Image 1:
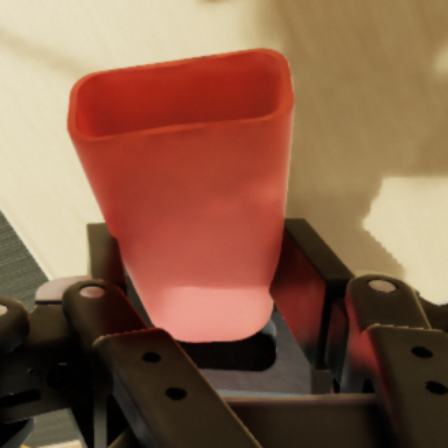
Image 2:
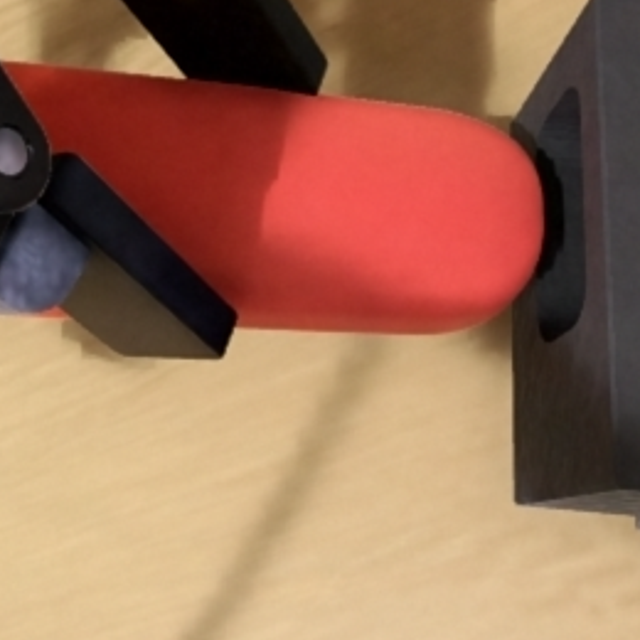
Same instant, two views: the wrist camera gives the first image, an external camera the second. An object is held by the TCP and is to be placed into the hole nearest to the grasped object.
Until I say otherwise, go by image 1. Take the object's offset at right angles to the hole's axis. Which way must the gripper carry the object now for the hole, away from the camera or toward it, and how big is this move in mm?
Toward the camera, 5.3 mm.
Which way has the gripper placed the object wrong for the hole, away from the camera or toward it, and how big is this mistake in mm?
Away from the camera, 5.3 mm.
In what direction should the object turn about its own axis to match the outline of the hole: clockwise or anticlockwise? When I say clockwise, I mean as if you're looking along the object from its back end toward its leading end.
clockwise
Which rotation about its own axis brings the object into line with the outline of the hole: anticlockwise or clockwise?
clockwise
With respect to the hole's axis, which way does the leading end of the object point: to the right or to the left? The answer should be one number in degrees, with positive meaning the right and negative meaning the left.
-0.4
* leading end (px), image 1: (212, 321)
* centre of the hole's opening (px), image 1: (213, 340)
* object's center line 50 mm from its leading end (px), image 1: (198, 242)
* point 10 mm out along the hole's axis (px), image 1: (210, 327)
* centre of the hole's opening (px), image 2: (558, 215)
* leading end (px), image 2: (531, 229)
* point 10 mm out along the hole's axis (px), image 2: (491, 211)
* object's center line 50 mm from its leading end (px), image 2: (220, 204)
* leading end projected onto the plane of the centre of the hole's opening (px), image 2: (546, 231)
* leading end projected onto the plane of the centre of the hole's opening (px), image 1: (212, 324)
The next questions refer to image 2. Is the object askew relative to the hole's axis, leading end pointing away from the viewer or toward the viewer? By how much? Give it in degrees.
away, 0.3 degrees
